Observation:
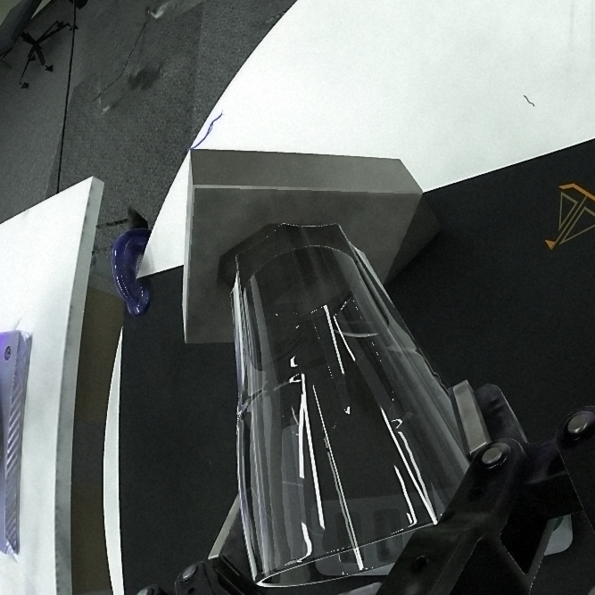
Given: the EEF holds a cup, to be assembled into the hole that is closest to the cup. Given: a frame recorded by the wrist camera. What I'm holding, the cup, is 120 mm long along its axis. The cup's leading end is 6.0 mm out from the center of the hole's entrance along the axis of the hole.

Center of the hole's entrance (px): (285, 276)
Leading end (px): (297, 272)
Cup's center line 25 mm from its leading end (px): (310, 317)
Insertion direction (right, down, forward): [-0.19, -0.63, 0.76]
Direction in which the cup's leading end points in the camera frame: [-0.19, -0.62, 0.76]
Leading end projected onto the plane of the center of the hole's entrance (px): (294, 262)

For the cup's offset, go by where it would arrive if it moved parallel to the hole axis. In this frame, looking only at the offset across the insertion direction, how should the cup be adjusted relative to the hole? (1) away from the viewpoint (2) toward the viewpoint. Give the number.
1

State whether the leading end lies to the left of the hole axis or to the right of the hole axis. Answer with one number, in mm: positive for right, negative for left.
5.4
